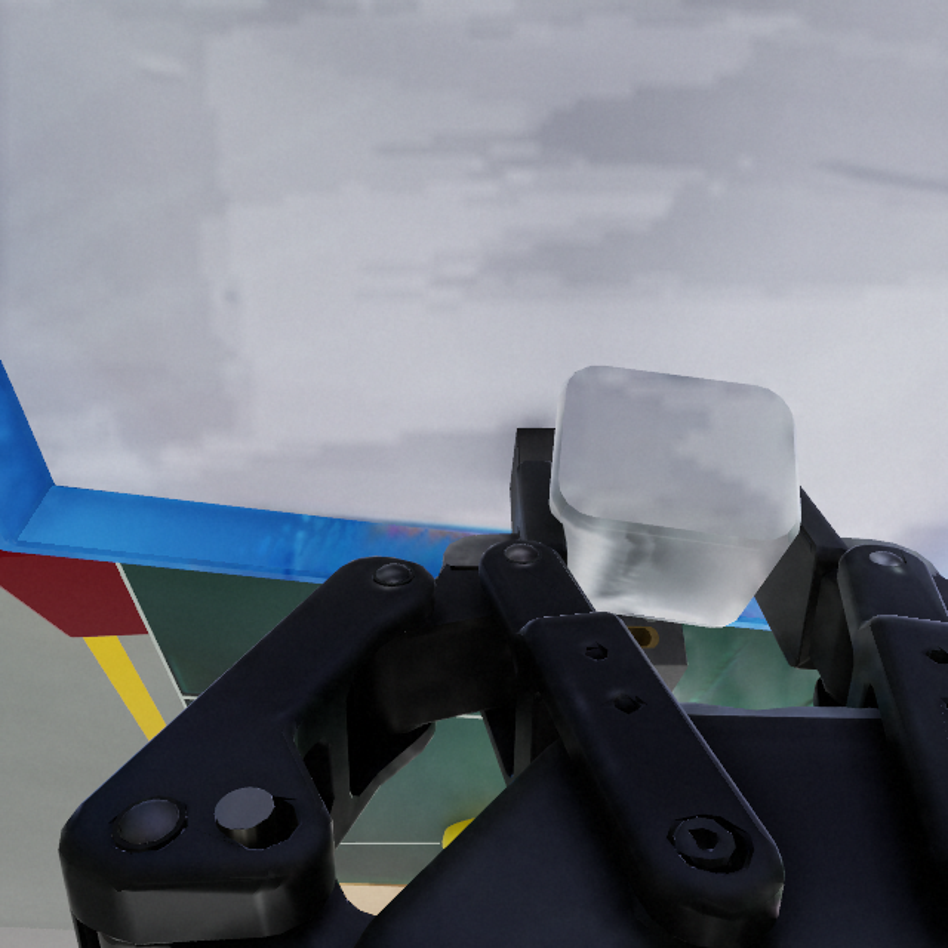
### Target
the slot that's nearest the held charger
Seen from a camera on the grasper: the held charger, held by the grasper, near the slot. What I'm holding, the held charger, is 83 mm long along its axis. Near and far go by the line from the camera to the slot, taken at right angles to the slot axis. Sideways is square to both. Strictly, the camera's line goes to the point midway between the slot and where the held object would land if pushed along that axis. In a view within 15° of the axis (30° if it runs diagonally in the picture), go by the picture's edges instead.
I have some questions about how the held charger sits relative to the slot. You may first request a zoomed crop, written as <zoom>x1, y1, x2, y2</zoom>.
<zoom>440, 380, 770, 710</zoom>
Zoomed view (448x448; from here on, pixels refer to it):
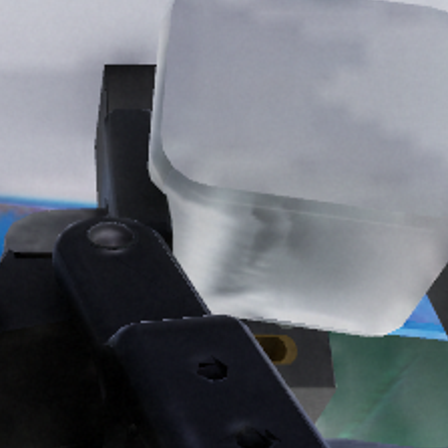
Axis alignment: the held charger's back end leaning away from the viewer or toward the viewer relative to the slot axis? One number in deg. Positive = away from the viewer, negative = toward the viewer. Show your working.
Leading end at (232, 316)
50 mm back along its center line: (282, 204)
If it were straight, that would be at (287, 169)
The difference has a component of 33.0 px toward the viewer
At about 5.97 px/mm, that's 33.0 / 5.97 = 5.5 mm
Its back end leans asin(5.5 / 50) = 6° that way, so its leading end points away from the viewer
So: -6
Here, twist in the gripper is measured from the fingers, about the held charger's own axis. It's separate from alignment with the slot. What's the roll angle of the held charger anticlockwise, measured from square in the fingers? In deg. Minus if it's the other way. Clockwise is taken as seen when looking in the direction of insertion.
-5
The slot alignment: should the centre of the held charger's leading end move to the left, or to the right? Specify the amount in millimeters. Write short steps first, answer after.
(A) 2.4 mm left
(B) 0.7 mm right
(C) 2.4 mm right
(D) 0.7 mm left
Leading end at (232, 316), slot at (223, 349)
Gap along the axis ≈ 14.8 mm
Pushed straight in, it lands at (219, 349)
Its miss has a component of 3.7 px to the left
Scale that way ≈ 5.45 px/mm
Offset = 3.7 / 5.45 = 0.7 mm
So: B
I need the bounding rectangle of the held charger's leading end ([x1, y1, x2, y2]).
[169, 301, 294, 332]
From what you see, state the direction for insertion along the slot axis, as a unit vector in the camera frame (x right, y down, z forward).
[-0.03, 0.55, 0.84]
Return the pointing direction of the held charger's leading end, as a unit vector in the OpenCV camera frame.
[0.00, 0.45, 0.89]
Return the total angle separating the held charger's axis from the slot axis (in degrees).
6
